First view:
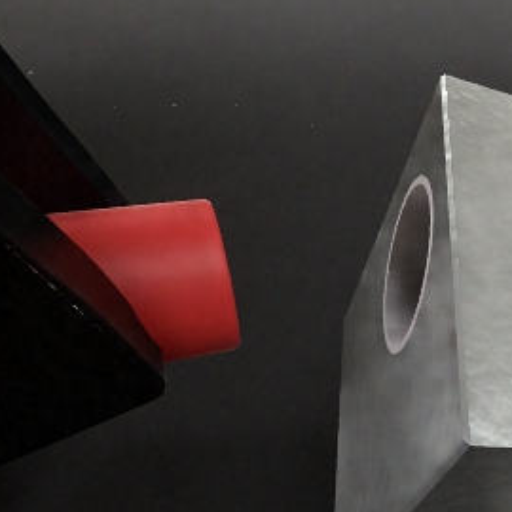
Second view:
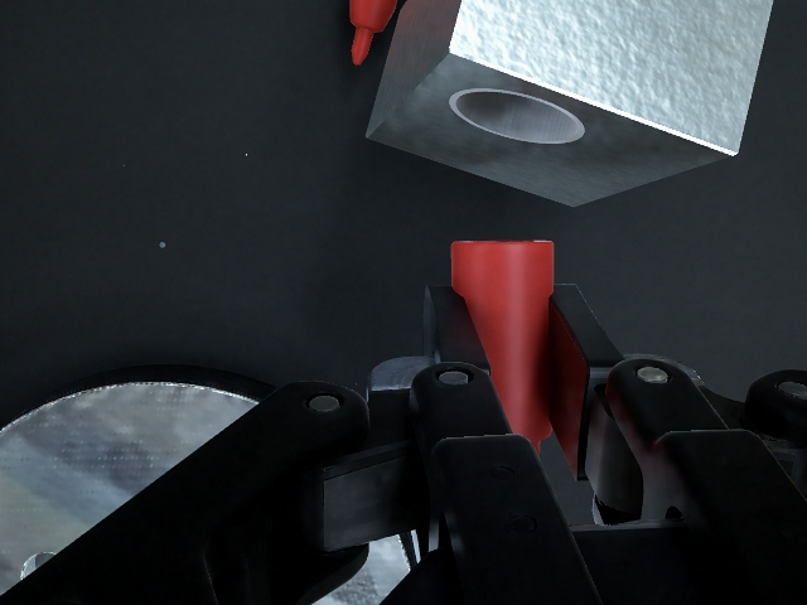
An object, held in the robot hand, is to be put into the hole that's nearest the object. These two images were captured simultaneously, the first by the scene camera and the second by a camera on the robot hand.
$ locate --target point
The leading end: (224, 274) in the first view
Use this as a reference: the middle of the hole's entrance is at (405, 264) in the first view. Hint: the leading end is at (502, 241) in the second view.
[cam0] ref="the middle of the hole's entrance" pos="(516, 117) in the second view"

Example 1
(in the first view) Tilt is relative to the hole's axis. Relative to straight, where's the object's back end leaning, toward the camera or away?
It's leaning toward the camera.
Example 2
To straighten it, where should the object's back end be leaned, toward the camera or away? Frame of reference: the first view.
It should be leaned away from the camera.
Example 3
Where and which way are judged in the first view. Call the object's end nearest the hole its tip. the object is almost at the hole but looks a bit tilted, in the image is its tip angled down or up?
its tip is angled up.
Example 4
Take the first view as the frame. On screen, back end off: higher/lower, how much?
Lower, 18.4°
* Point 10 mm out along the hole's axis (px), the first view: (332, 252)
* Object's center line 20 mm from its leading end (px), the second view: (502, 347)
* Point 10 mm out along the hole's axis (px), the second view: (502, 168)
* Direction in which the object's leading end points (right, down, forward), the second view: [-0.01, -1.00, -0.09]
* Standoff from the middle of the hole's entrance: 2.25 cm
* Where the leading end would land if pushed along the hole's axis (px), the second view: (531, 128)
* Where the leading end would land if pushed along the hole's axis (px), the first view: (400, 300)
